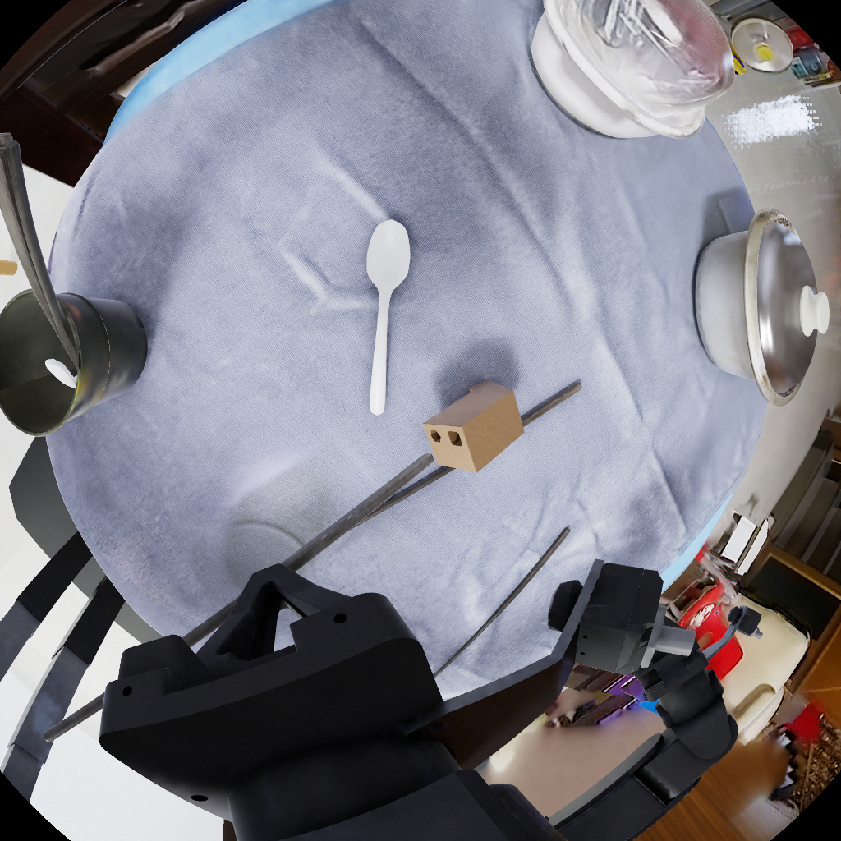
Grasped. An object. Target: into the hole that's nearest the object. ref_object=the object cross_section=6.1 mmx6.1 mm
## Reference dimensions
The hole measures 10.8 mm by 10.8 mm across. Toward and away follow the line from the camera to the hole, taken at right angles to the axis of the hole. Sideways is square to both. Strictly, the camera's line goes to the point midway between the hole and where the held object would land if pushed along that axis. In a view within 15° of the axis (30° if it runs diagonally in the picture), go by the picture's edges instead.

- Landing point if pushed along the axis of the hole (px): (459,435)
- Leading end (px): (430,456)
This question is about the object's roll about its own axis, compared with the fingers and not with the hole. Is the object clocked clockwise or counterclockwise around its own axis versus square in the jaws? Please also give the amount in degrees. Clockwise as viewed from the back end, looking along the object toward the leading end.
Hard to tell from this view: somewhere between 2° counterclockwise and 47° counterclockwise. A closer look or another angle would help.
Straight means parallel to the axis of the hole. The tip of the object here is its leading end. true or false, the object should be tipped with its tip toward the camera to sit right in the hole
true
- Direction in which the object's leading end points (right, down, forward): [0.59, -0.40, 0.70]
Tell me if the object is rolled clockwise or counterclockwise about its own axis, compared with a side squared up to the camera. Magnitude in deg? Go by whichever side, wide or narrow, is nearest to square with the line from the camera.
Hard to tell from this view: probably between 53° clockwise and 8° clockwise. A closer look or another angle would help.
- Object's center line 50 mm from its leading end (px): (375,500)
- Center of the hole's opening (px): (455,438)
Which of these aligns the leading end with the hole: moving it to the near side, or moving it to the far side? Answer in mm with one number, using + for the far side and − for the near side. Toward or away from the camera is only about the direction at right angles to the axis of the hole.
6.6
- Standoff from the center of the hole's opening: 26.9 mm
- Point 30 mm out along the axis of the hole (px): (422,462)
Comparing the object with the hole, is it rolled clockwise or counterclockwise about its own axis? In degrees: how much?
Unclear from this view: somewhere between 11° clockwise and 34° counterclockwise. A closer look or another angle would help.
